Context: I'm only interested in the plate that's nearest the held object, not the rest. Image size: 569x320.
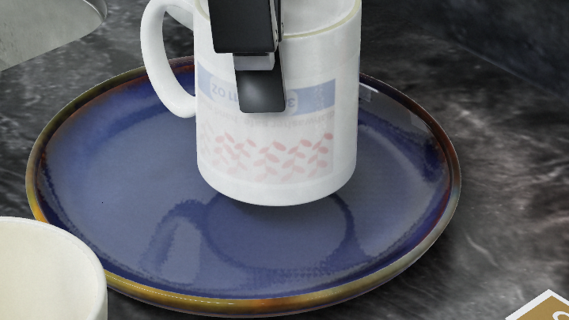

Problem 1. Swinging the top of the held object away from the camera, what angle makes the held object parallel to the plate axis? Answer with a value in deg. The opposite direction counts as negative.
-1
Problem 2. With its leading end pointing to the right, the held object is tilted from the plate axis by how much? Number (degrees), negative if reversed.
0
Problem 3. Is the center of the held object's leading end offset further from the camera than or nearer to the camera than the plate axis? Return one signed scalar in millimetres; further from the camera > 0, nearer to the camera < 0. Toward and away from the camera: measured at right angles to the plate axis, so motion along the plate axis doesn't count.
0.8
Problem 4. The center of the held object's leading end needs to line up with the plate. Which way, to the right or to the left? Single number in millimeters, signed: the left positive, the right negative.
16.4
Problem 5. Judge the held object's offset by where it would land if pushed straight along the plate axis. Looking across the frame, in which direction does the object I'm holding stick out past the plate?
To the right.
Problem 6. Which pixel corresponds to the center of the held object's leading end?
(276, 161)
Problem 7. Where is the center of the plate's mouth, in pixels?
(244, 163)
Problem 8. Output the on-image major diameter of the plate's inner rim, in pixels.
419 px
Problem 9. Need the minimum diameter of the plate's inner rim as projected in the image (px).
243 px
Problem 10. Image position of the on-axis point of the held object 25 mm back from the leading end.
(276, 120)
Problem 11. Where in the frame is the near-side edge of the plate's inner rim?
(241, 298)
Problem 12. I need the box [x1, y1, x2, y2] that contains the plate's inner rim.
[34, 55, 452, 298]
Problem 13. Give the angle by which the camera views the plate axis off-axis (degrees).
55 degrees
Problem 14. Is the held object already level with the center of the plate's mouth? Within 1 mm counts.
yes
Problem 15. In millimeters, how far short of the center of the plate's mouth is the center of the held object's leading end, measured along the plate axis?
1.0 mm
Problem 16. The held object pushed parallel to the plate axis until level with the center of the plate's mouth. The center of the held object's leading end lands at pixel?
(276, 162)
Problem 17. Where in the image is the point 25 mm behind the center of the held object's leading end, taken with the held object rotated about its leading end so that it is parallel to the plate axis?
(277, 120)
